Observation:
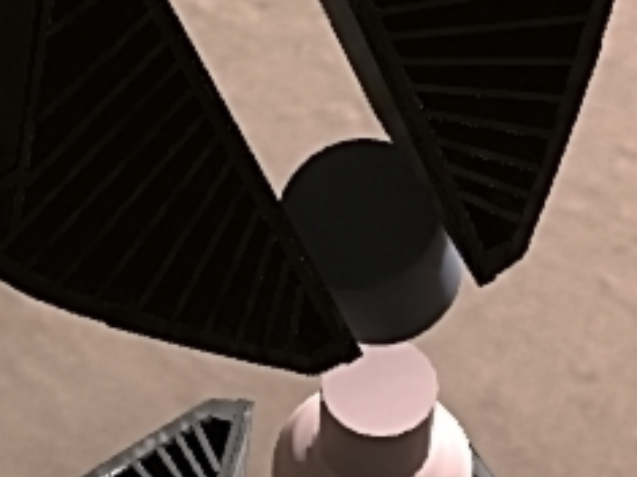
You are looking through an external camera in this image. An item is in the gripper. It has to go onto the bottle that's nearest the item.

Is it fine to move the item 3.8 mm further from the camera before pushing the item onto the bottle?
Not yet. That move goes the wrong way. Tilt the item's top 12.6° to the right and 7.8° further from the camera, pivoting on its leading end. Move the item 3.8 mm nearer to the camera. Then push it straight on.
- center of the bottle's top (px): (379, 385)
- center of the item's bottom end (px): (385, 277)
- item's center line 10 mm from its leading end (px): (365, 231)
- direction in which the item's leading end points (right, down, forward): [0.27, 0.36, 0.89]

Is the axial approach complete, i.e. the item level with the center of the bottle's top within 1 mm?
no
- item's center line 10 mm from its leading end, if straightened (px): (390, 219)
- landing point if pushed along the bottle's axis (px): (379, 352)
